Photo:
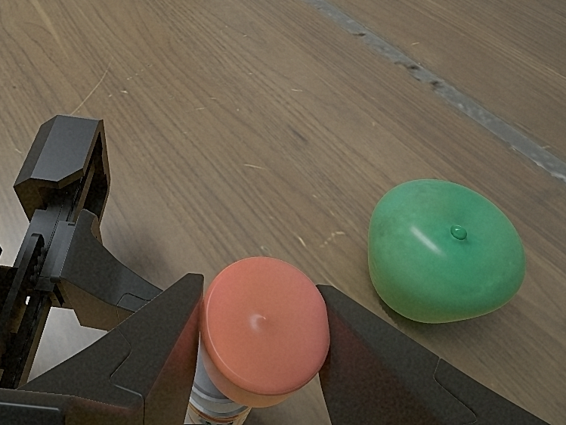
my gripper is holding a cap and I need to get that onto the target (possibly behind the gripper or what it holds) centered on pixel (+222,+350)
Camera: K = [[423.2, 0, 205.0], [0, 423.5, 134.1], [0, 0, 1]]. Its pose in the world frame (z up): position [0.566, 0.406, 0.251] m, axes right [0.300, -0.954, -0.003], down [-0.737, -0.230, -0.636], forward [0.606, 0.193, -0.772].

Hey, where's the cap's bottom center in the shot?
(254, 343)

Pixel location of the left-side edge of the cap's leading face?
(200, 343)

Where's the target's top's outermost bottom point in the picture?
(223, 404)

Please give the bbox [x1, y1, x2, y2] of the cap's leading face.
[200, 287, 308, 407]

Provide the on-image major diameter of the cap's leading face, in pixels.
121 px

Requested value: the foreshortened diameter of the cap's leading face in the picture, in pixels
107 px

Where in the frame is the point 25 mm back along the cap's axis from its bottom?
(265, 318)

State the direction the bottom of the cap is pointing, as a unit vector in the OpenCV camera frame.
[0.00, 0.60, 0.80]

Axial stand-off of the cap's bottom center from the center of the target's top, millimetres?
Unclear from nearly end-on: probably 0 to 14 mm. A side view would help.

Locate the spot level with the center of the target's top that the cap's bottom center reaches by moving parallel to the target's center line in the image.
(250, 353)

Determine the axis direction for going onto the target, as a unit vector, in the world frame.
[0.00, 0.00, -1.00]

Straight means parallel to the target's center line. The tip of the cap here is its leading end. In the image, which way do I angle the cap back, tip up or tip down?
Tip down

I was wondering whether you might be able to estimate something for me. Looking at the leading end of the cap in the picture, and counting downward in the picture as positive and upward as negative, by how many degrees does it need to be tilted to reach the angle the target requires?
+3°

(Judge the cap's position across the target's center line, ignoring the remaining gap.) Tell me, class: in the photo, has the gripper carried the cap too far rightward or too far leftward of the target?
It has carried it too far rightward.

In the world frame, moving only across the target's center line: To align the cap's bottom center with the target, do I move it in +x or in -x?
-x

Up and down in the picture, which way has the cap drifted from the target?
Down

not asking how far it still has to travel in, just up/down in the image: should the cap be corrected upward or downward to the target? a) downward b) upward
b

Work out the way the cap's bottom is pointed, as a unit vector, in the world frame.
[0.04, 0.02, -1.00]
